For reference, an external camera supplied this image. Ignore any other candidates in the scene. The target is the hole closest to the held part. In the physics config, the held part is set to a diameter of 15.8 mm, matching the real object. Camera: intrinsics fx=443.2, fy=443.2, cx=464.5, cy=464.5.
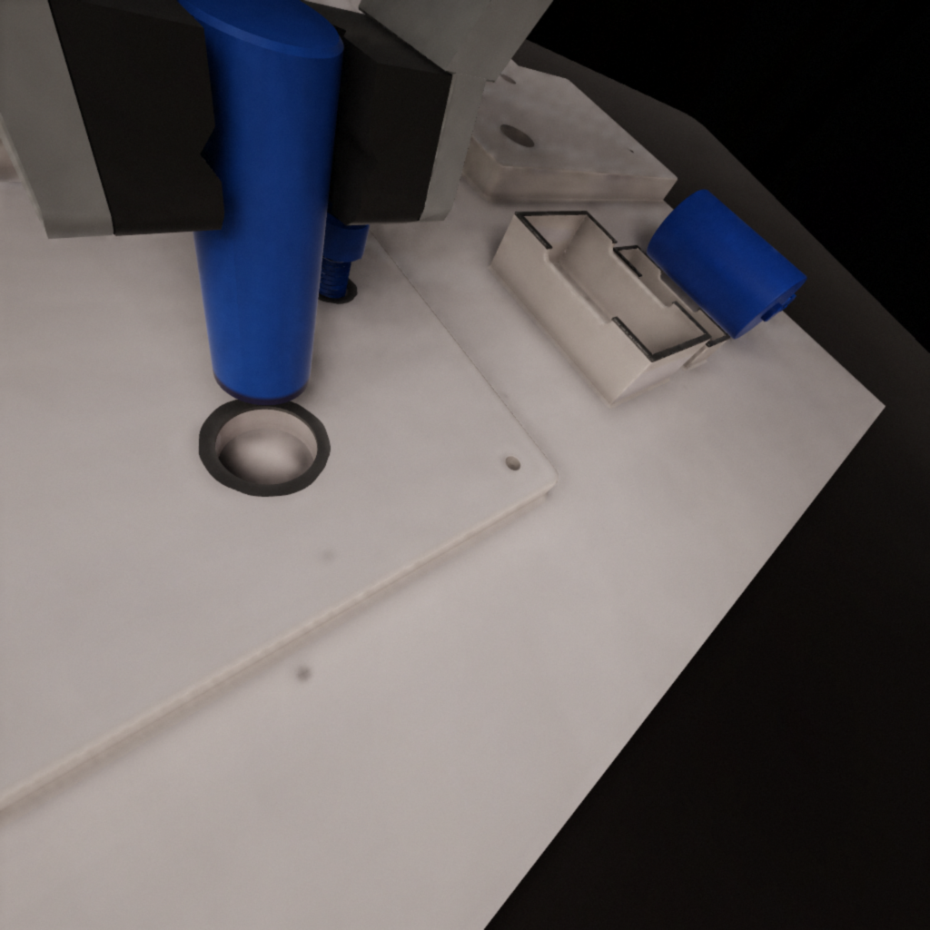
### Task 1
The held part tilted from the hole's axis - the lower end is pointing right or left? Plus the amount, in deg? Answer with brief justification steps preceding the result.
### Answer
Lower end at (263, 372)
30 mm back along its center line: (260, 208)
If it were straight, that would be at (266, 211)
The difference has a component of 5.7 px left
At about 8.92 px/mm, that's 5.7 / 8.92 = 0.6 mm
Its top leans asin(0.6 / 30) = 1° that way, so its lower end points right
=> 1° right
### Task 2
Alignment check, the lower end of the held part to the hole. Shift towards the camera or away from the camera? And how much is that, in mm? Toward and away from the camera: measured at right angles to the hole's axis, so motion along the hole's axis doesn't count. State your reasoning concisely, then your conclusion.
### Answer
Lower end at (263, 372), hole at (268, 443)
Gap along the axis ≈ 7.7 mm
Pushed straight in, it lands at (262, 399)
Its miss has a component of 43.2 px away from the camera
Scale that way ≈ 4.31 px/mm
Offset = 43.2 / 4.31 = 10.0 mm
=> 10.0 mm towards
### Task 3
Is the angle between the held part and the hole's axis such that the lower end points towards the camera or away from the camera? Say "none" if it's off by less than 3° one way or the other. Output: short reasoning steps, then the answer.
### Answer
Lower end at (263, 372)
30 mm back along its center line: (260, 208)
If it were straight, that would be at (266, 211)
The difference has a component of 2.0 px away from the camera
At about 4.57 px/mm, that's 2.0 / 4.57 = 0.4 mm
Its top leans asin(0.4 / 30) = 1° that way, so its lower end points towards the camera
=> none
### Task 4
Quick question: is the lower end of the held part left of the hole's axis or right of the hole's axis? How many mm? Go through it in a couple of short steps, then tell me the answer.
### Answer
Lower end at (263, 372), hole at (268, 443)
Gap along the axis ≈ 7.7 mm
Pushed straight in, it lands at (262, 399)
Its miss has a component of 6.8 px left
Scale that way ≈ 5.86 px/mm
Offset = 6.8 / 5.86 = 1.2 mm
=> 1.2 mm left
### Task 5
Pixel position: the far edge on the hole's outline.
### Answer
(269, 406)
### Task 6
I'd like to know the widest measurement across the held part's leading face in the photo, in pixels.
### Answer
97
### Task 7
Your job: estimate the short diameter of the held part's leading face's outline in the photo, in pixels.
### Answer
65
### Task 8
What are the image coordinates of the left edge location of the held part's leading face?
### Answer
(212, 368)
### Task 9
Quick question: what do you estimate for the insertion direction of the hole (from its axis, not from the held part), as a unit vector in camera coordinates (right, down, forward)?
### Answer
[-0.36, 0.52, 0.77]
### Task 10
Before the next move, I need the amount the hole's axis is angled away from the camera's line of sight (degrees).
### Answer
34
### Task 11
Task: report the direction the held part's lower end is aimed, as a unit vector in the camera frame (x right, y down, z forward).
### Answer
[-0.34, 0.53, 0.78]
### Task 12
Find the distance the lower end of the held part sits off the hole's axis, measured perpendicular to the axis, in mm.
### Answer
10.1
